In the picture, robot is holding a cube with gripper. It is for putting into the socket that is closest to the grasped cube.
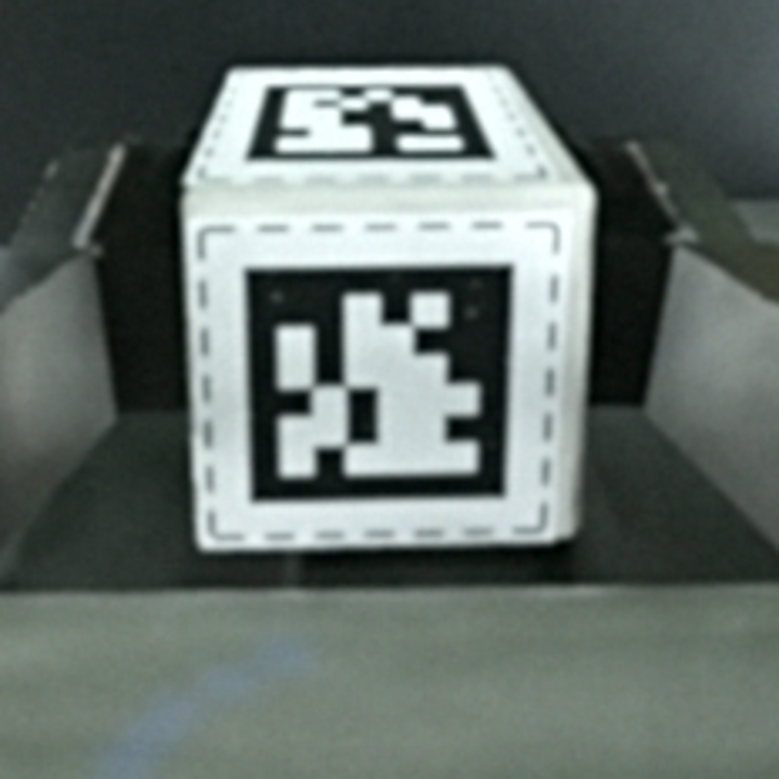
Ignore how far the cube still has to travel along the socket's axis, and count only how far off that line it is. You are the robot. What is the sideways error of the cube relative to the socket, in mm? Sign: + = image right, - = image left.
-7.2 mm

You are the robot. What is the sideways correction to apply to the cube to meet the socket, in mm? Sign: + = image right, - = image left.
+7.2 mm

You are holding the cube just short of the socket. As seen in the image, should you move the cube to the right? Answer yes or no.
Yes

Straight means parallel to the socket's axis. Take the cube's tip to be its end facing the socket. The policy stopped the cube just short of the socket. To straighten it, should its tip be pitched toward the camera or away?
Its tip should be pitched toward the camera.

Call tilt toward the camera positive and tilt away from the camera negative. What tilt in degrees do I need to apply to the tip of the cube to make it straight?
+5°
